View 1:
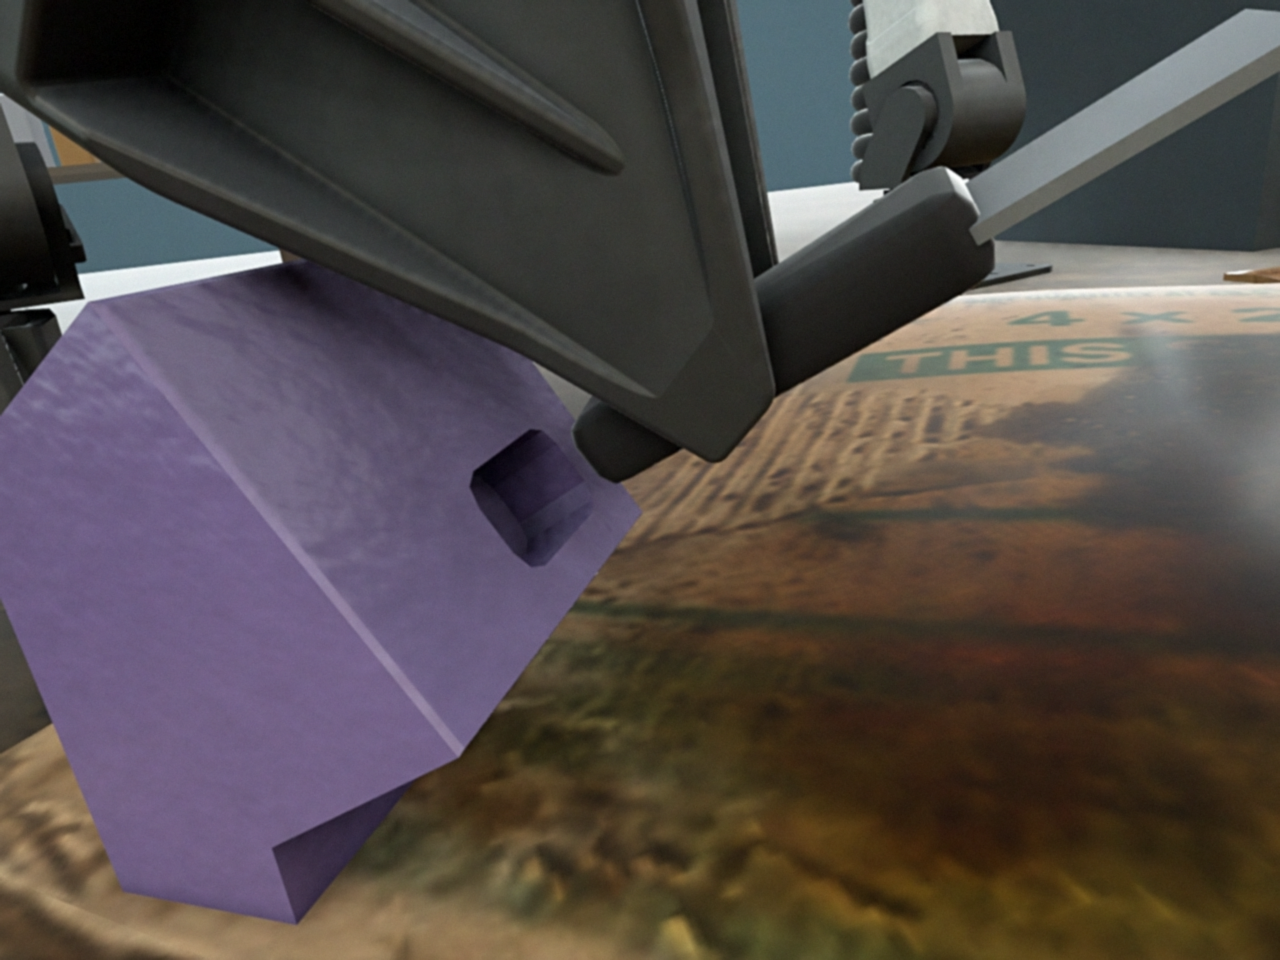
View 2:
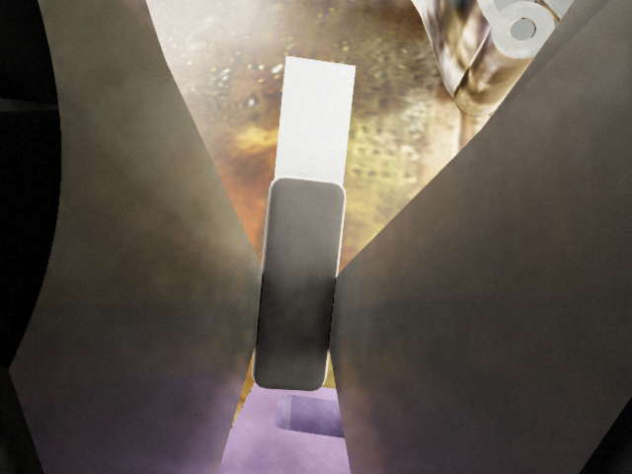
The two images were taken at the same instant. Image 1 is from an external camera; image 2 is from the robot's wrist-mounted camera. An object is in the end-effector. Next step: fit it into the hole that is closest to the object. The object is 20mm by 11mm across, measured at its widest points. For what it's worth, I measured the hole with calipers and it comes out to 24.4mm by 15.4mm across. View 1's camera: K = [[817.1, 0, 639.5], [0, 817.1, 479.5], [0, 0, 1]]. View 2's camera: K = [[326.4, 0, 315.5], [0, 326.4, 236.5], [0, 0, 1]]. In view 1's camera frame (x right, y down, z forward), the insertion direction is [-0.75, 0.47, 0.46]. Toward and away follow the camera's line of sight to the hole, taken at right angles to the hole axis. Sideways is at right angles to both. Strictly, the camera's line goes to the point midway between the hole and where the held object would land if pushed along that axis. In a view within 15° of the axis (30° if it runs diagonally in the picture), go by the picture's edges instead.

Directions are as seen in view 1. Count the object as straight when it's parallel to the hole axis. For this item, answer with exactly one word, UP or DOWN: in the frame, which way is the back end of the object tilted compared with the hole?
DOWN
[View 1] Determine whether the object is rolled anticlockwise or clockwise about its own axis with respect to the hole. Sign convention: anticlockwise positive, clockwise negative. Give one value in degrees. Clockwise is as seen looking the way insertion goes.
9.7
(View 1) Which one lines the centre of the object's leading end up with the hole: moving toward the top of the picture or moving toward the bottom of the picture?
down
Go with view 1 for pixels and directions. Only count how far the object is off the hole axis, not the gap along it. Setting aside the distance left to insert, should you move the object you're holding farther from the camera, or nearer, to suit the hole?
Nearer
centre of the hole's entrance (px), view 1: x=537, y=493
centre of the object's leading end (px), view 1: x=599, y=436
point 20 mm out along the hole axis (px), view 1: x=645, y=420
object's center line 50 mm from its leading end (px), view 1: x=926, y=238
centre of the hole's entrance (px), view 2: x=318, y=414
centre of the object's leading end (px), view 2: x=288, y=384
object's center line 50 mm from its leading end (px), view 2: x=306, y=201
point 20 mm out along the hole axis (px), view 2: x=324, y=346
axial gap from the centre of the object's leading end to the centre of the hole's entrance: 8.4 mm
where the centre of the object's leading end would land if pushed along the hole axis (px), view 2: x=285, y=412
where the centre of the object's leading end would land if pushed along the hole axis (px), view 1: x=557, y=464
